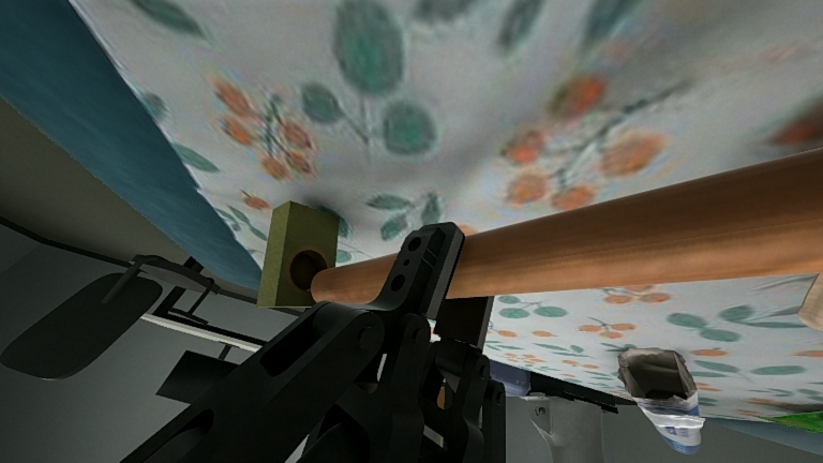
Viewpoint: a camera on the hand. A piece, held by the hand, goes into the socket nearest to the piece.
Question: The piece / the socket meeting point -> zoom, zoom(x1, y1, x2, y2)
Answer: zoom(250, 210, 410, 370)
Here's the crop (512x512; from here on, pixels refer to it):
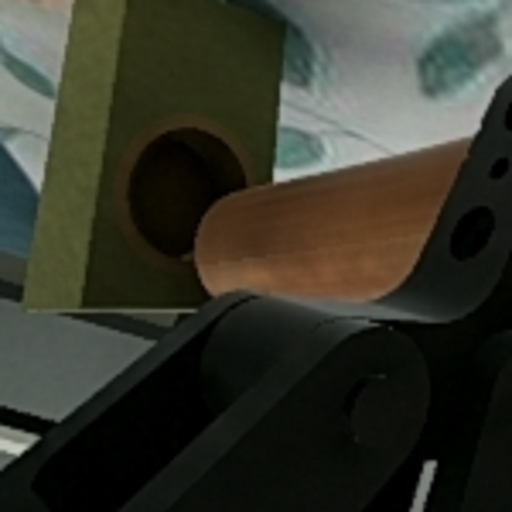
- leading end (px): (245, 249)
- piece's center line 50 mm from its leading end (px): (390, 225)
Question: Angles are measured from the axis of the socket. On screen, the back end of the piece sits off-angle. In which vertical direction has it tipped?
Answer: Up
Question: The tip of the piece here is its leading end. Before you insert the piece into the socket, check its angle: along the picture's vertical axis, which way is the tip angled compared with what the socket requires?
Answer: Down
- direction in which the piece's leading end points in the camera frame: [-0.75, 0.23, 0.62]
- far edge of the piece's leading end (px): (294, 240)
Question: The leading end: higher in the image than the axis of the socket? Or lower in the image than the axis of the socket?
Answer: lower
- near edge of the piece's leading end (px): (190, 259)
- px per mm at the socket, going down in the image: 4.5
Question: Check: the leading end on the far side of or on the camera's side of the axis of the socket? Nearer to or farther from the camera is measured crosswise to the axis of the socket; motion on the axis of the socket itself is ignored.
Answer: far side
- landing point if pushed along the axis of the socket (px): (221, 251)
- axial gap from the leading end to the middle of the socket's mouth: 9.4 mm
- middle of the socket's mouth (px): (191, 192)
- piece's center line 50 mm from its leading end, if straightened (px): (405, 232)
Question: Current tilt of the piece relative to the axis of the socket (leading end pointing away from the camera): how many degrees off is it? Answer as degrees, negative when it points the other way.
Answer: 4
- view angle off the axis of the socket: 31 deg
